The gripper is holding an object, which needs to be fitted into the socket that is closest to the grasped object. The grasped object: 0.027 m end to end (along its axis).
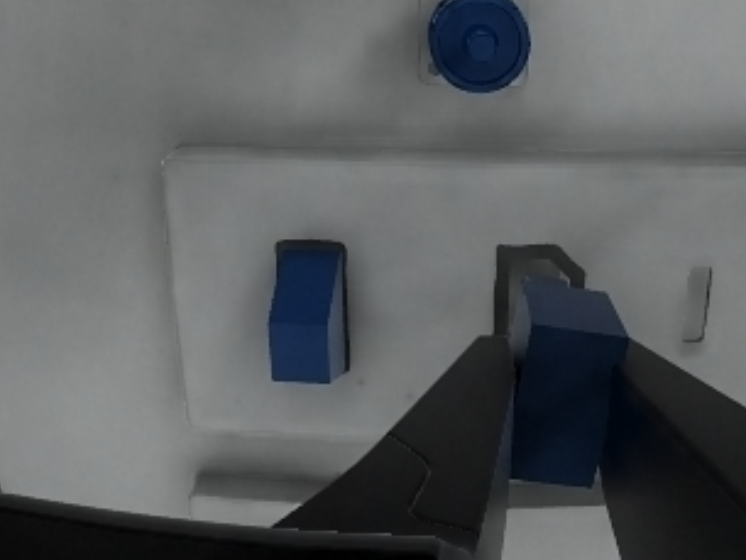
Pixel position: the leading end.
[542, 330]
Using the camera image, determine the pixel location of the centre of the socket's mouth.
[538, 310]
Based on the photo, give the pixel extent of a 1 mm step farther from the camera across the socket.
5.5
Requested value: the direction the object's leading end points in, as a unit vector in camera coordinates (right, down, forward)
[-0.02, -0.15, 0.99]
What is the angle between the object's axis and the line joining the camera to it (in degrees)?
22
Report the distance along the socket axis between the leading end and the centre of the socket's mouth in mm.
13.3 mm
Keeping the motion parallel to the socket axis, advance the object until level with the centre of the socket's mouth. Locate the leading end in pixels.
[533, 296]
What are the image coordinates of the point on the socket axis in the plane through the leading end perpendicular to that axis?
[547, 345]
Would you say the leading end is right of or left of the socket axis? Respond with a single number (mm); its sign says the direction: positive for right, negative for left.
-0.1
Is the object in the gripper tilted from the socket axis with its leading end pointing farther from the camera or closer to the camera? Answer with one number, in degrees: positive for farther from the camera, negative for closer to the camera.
3
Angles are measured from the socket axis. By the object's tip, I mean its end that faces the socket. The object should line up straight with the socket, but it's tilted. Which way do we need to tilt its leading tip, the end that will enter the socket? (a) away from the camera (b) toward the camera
b
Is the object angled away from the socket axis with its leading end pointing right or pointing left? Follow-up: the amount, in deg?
0°
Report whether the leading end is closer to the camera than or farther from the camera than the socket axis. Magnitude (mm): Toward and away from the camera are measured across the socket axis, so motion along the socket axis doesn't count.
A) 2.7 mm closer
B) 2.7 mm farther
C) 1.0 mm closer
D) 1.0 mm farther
A
